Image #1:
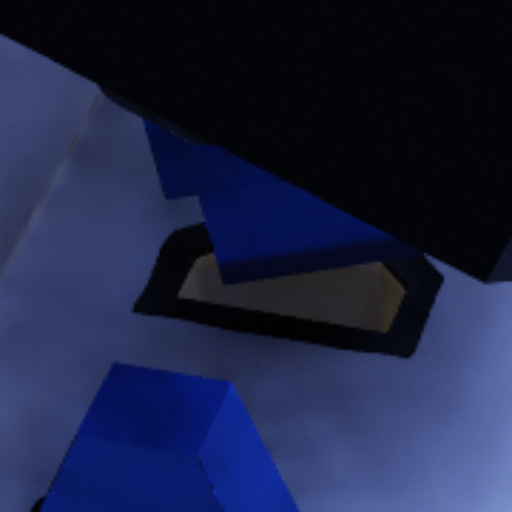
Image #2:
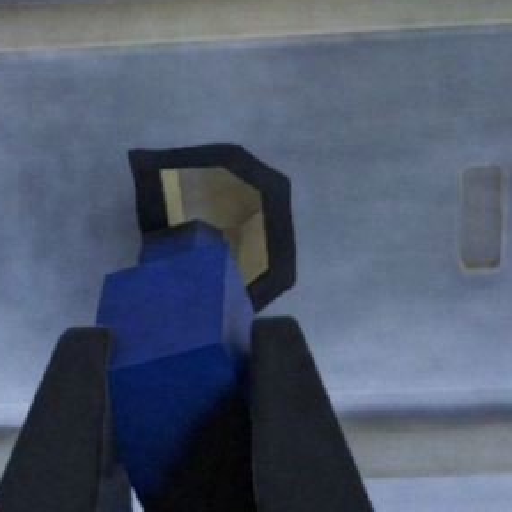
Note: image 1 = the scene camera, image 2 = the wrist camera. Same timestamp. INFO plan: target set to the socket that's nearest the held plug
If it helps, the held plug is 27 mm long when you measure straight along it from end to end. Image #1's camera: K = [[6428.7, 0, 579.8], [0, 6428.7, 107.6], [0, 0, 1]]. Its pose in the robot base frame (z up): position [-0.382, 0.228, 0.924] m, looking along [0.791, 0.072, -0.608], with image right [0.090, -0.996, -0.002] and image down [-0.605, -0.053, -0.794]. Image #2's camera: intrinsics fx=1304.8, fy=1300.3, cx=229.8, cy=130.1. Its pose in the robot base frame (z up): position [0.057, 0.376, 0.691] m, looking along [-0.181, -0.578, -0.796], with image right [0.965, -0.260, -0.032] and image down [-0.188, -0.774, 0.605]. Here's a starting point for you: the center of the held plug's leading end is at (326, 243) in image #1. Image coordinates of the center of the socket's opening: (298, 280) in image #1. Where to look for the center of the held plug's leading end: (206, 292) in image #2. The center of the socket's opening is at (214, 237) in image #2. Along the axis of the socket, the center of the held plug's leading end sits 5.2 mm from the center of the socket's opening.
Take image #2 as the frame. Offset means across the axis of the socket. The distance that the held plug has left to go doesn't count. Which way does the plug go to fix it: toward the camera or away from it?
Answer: Toward the camera, 3 mm.
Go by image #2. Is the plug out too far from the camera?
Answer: Yes
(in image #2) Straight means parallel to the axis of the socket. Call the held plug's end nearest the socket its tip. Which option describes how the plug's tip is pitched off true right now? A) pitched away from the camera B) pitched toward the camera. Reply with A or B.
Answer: A
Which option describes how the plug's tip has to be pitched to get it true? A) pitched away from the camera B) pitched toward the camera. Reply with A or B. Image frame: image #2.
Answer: B
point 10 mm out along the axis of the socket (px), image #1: (295, 185)
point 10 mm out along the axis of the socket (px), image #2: (210, 305)
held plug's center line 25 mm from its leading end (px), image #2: (194, 447)
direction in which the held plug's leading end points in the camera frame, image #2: [0.02, -0.42, 0.91]
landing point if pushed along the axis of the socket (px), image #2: (208, 257)
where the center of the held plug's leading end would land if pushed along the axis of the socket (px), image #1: (327, 292)
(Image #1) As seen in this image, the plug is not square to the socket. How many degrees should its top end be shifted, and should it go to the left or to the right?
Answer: 11 degrees, to the right
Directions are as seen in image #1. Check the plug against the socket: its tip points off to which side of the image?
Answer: Right
